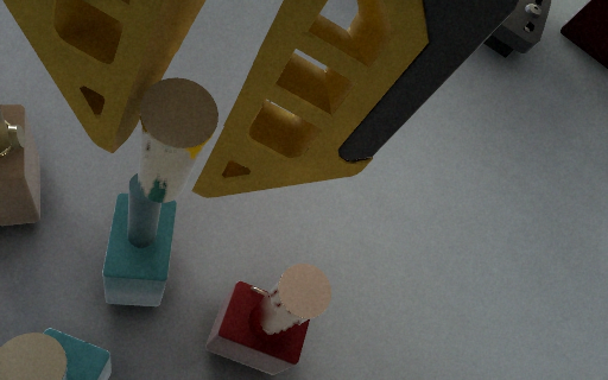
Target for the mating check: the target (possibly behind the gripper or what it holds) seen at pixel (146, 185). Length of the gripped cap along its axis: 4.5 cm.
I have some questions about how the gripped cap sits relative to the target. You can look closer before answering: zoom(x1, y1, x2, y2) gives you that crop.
zoom(110, 80, 250, 220)
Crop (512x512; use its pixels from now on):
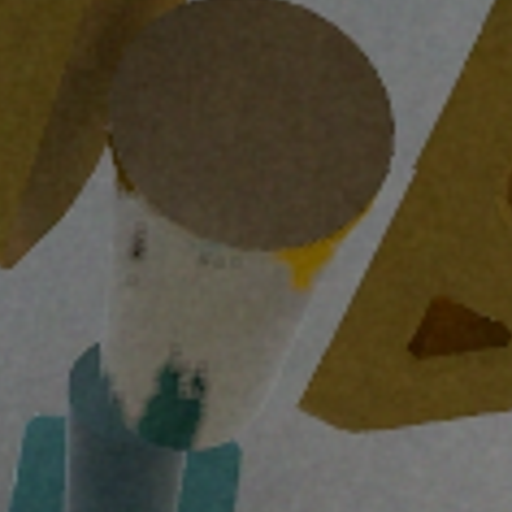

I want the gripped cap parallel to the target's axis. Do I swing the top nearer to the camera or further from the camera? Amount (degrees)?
further, 10 degrees

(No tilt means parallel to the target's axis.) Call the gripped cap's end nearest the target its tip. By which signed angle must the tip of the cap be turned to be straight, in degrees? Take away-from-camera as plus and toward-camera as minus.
-10°

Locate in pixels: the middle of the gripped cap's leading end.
(187, 370)

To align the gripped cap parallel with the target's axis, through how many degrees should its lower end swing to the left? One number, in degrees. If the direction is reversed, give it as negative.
-2

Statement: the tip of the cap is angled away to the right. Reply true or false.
false

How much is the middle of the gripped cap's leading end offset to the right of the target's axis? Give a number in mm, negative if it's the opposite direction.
4

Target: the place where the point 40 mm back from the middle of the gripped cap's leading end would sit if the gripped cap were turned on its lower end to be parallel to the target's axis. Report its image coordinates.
(236, 45)

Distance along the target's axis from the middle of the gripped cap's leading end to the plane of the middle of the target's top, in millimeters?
3 mm

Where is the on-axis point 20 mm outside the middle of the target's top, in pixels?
(145, 253)

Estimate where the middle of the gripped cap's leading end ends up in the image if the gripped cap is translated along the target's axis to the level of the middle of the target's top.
(184, 387)

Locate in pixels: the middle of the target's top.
(132, 388)
